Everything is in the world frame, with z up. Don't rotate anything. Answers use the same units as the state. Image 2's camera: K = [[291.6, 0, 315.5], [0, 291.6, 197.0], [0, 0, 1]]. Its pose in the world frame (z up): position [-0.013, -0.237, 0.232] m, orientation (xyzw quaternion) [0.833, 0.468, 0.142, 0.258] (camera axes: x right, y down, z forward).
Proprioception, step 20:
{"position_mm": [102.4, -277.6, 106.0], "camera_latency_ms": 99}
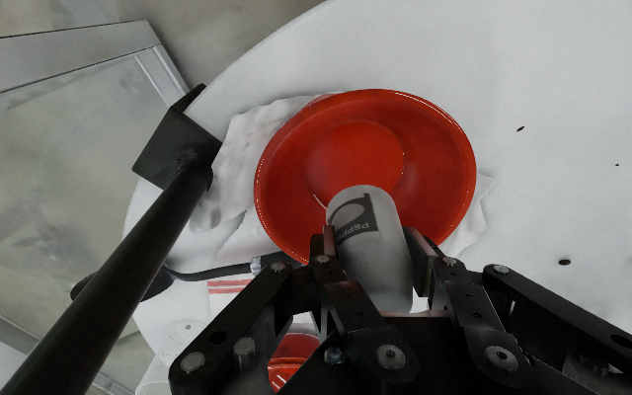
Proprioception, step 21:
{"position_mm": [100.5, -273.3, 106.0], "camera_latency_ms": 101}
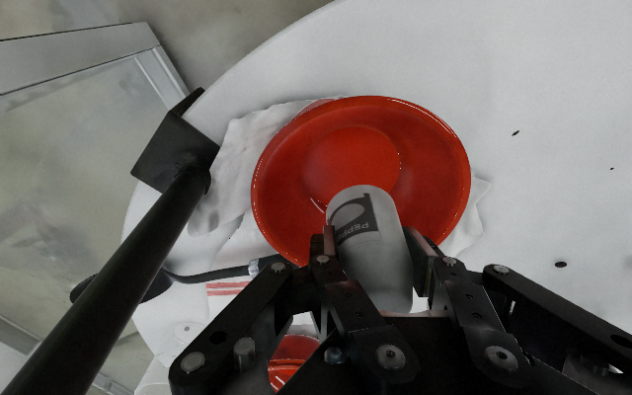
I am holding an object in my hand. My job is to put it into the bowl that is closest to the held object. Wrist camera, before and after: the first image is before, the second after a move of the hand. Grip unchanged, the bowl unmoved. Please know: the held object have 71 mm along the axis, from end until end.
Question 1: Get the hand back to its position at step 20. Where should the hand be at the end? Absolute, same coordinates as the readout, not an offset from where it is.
[102.4, -277.6, 106.0]
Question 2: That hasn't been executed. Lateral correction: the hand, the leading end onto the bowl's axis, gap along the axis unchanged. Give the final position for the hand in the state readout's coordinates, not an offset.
[115.9, -278.3, 106.0]
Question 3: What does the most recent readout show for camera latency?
101 ms
